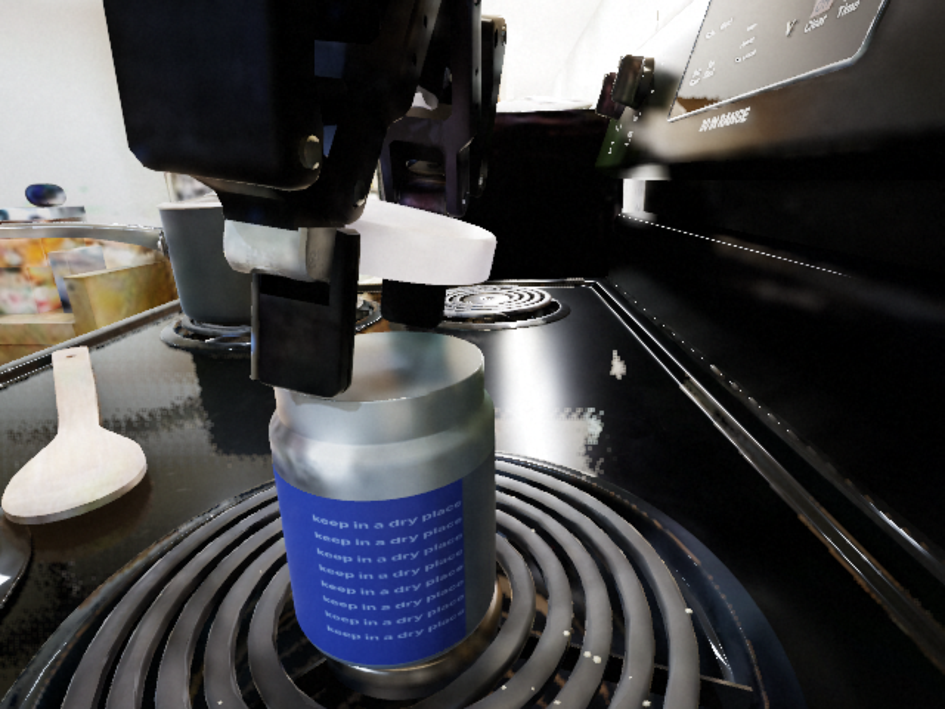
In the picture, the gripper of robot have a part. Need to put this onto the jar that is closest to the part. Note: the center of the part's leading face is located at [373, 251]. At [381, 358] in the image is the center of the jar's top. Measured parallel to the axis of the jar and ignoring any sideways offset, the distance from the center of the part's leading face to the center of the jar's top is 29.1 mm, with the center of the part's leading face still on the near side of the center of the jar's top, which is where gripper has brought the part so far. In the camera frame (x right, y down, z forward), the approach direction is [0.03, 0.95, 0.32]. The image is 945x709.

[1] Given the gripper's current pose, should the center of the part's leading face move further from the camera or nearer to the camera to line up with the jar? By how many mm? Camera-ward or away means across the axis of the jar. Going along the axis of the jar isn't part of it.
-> Nearer, 6.7 mm

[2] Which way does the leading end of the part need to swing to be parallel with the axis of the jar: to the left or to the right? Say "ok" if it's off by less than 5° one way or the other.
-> Right

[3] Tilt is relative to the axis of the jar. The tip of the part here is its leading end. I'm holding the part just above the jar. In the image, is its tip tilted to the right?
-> No
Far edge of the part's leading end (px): [372, 235]
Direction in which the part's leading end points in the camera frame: [-0.21, 0.93, 0.31]
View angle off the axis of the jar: 72°
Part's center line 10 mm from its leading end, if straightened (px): [369, 214]
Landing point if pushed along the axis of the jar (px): [381, 351]
